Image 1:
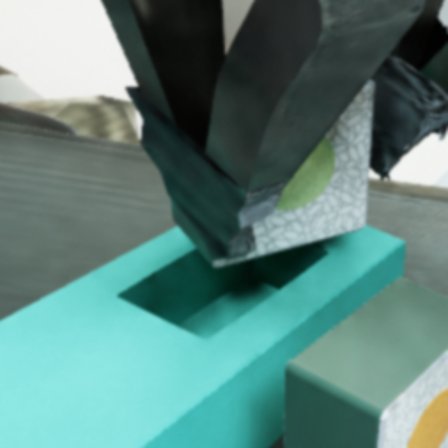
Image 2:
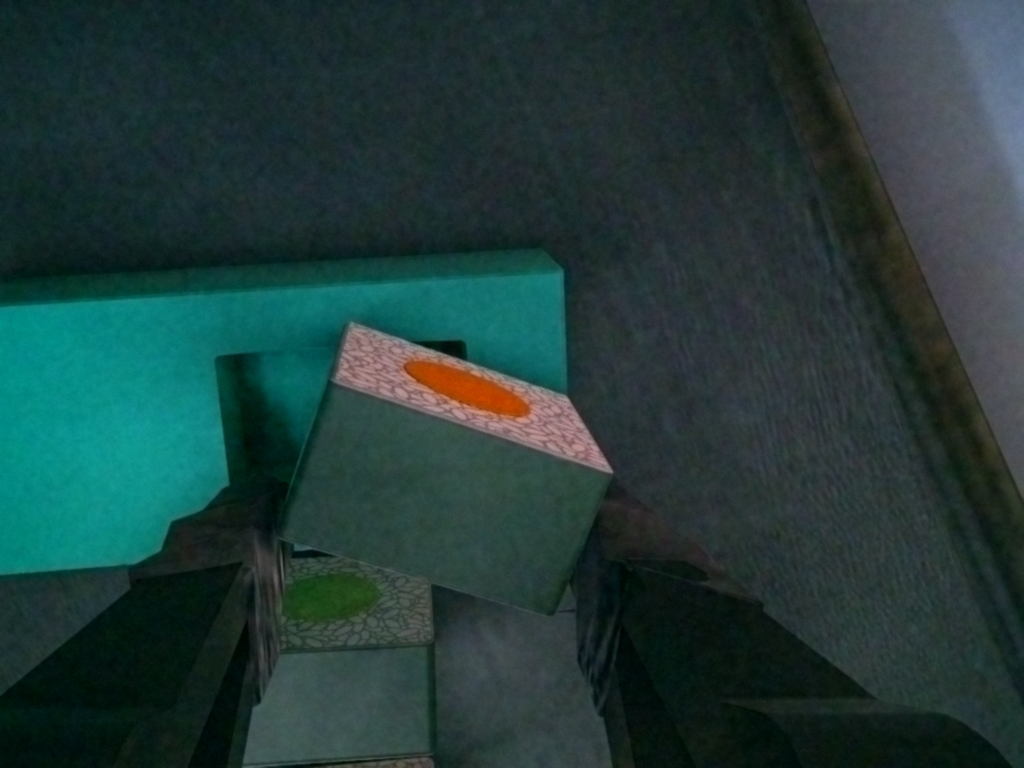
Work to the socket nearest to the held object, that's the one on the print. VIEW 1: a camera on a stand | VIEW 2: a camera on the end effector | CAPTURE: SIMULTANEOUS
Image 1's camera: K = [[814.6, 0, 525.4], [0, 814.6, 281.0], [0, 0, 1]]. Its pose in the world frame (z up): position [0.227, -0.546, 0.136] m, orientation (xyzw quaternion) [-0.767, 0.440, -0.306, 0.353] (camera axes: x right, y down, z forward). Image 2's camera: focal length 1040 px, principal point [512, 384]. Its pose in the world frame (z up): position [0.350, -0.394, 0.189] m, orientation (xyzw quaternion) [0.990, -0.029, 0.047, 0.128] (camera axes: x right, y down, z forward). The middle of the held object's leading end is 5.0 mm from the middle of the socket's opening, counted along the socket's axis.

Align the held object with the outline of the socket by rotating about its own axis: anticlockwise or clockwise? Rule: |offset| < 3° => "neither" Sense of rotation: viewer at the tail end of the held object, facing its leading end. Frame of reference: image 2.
Anticlockwise
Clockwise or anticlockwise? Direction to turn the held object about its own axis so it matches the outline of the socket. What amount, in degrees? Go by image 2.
Anticlockwise, 23°
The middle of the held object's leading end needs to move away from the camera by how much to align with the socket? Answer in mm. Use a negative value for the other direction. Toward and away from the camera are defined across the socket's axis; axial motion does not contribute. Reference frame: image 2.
1.8
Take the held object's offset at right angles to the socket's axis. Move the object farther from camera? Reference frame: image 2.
Yes
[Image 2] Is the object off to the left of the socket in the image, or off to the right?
It's off to the right.
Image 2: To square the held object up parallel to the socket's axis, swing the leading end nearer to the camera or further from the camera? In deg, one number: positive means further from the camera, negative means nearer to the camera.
0
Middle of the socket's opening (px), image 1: [230, 272]
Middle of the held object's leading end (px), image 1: [272, 226]
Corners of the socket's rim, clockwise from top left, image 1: [113, 295], [248, 217], [331, 253], [207, 341]
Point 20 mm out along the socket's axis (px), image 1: [225, 192]
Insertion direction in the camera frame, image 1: [-0.16, 0.81, 0.56]
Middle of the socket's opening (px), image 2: [347, 418]
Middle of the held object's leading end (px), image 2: [437, 419]
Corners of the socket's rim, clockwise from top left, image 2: [213, 354], [465, 337], [474, 479], [231, 498]
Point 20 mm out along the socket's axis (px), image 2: [340, 458]
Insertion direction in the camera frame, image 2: [-0.10, -0.25, 0.96]
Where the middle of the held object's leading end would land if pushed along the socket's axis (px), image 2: [436, 410]
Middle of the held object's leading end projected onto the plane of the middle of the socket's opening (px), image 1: [272, 244]
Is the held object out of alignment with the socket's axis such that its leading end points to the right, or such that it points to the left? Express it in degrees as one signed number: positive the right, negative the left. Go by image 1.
-1
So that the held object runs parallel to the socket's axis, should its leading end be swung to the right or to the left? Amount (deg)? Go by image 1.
Right, 1°
